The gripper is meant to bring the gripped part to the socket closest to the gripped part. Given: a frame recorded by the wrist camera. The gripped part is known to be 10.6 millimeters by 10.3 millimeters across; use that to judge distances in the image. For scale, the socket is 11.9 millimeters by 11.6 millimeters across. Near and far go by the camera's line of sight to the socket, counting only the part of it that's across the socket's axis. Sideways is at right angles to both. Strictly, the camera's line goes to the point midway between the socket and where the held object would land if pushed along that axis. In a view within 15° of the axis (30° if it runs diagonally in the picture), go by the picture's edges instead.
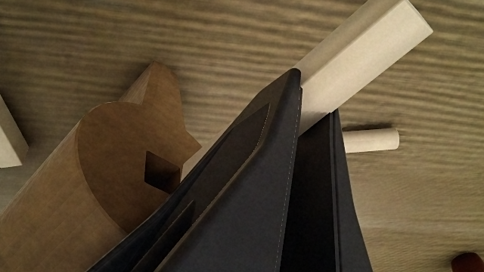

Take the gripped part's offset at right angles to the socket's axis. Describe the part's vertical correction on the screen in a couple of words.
Move it up
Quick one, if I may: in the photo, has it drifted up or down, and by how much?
Down, 8.2 mm
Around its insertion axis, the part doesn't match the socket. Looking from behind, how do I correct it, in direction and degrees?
Counter-clockwise by 8°
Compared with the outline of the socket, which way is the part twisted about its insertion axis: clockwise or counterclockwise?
It's twisted clockwise.
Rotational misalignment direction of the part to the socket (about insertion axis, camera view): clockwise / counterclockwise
clockwise
